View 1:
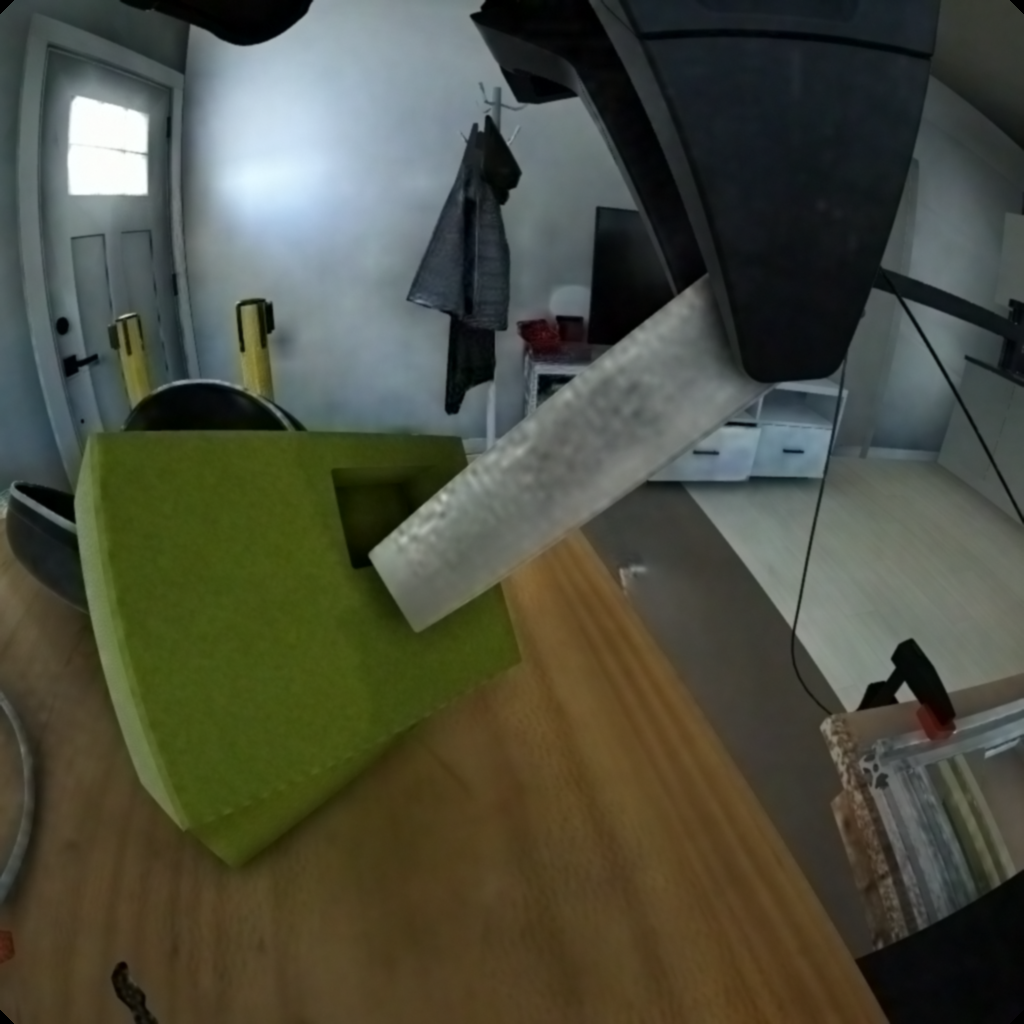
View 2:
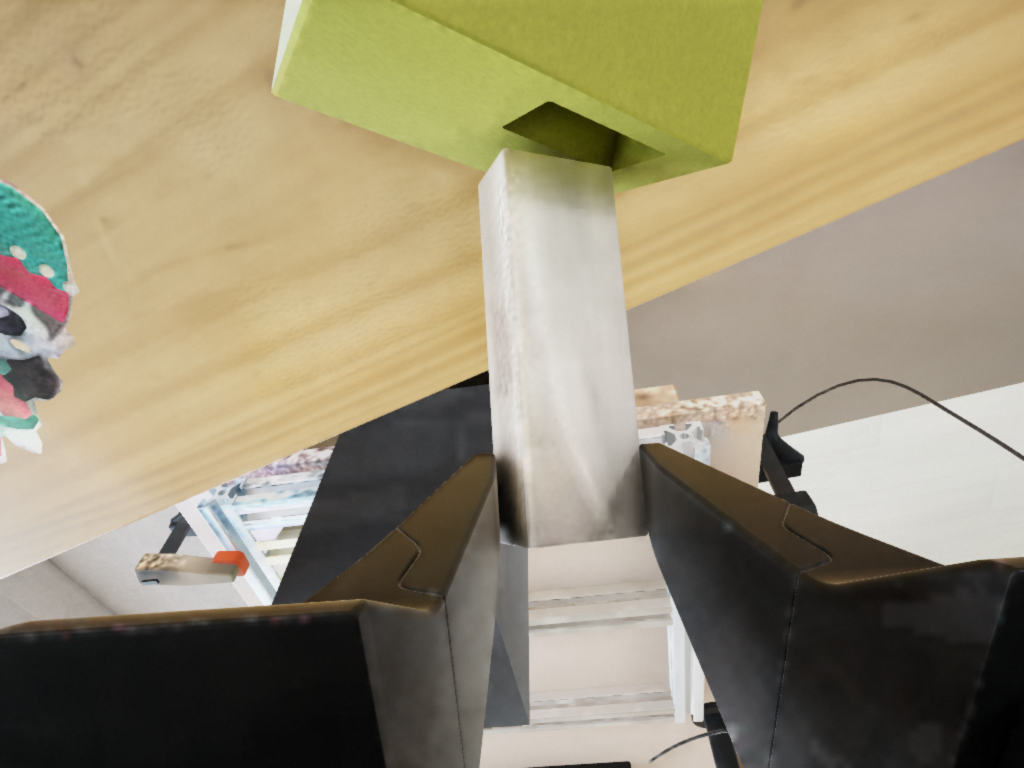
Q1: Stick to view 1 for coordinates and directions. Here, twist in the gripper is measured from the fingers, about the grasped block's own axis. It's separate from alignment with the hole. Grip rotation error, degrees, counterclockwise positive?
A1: -22°

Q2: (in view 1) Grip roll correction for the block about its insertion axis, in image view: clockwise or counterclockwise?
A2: counterclockwise

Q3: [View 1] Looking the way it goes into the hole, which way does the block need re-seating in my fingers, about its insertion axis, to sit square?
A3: Counterclockwise

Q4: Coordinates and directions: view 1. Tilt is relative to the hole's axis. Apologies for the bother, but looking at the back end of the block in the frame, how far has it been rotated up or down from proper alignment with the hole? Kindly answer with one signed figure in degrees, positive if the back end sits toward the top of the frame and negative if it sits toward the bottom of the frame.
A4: +16°

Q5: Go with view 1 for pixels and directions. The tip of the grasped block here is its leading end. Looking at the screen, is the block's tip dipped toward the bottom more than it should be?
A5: Yes

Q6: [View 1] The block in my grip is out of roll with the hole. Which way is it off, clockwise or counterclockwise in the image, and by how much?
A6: Counterclockwise, by 7°.

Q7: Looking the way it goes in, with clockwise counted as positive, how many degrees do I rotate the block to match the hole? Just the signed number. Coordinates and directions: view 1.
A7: +7

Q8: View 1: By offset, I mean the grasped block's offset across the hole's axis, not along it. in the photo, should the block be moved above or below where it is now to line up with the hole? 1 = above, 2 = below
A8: 1

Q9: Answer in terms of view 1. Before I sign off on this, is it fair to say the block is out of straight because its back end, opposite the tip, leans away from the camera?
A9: Yes
